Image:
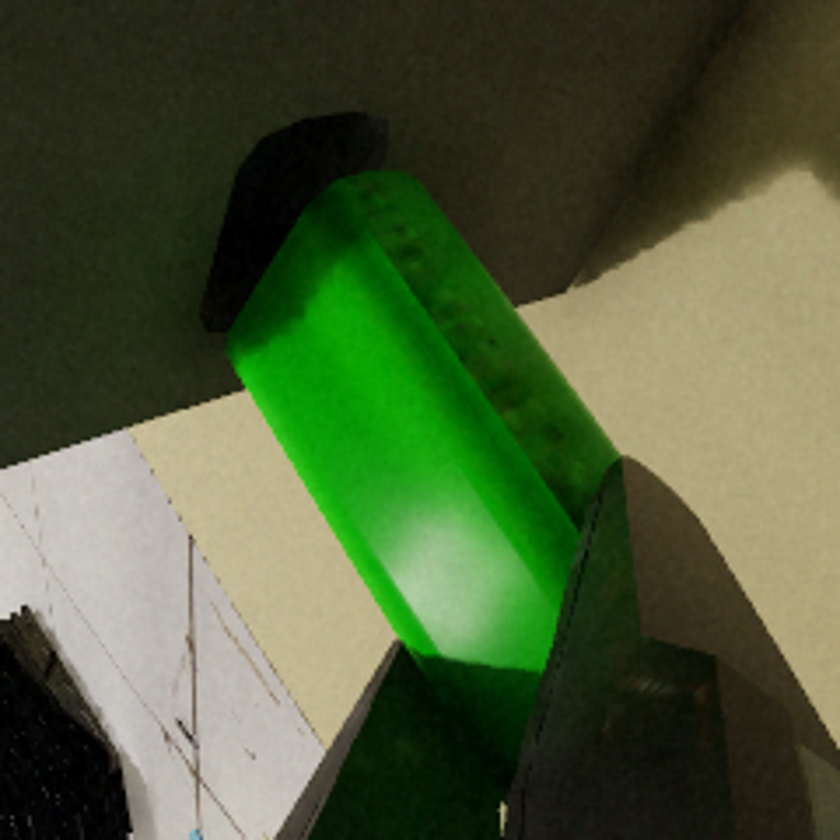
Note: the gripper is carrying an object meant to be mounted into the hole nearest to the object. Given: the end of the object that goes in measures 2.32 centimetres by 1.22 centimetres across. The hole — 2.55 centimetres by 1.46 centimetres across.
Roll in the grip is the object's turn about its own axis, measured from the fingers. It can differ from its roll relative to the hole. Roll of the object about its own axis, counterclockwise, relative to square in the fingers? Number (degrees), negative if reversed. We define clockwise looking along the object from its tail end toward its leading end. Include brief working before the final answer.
Across its leading end, its midline runs from (261, 353) to (384, 170)
Square in the fingers, that would run from (244, 355) to (402, 172)
So it's rolled about 11° counterclockwise
So: +11
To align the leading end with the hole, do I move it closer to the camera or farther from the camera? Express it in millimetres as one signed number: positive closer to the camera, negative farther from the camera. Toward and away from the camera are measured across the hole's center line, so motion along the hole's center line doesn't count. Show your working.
Leading end at (318, 268), hole at (291, 230)
Gap along the axis ≈ 3.3 mm
Pushed straight in, it lands at (299, 241)
Its miss has a component of 13.8 px farther from the camera
Scale that way ≈ 6.33 px/mm
Offset = 13.8 / 6.33 = 2.2 mm
So: +2.2
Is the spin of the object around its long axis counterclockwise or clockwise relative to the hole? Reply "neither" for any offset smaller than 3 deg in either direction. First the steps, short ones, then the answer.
Across its leading end, its midline runs from (261, 353) to (384, 170)
Matched to the hole, that would run from (283, 348) to (360, 173)
So it's rolled about 13° clockwise
So: clockwise
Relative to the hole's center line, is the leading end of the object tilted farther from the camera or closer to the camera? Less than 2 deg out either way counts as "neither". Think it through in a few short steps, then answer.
If it were straight, the object would be seen about 59° from end-on
It's seen about 62° from end-on
Its tail end leans 62 - 59 = 3° farther from the camera, so its leading end points closer to the camera
So: closer
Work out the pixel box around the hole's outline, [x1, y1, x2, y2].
[198, 113, 390, 332]
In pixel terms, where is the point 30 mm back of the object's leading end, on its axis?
(514, 559)
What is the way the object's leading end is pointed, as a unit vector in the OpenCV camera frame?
[-0.54, -0.80, 0.28]
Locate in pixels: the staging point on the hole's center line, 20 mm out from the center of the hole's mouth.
(416, 408)
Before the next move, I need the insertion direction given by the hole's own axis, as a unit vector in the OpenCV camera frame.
[-0.54, -0.78, 0.33]
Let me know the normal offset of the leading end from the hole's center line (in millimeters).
2.2 mm
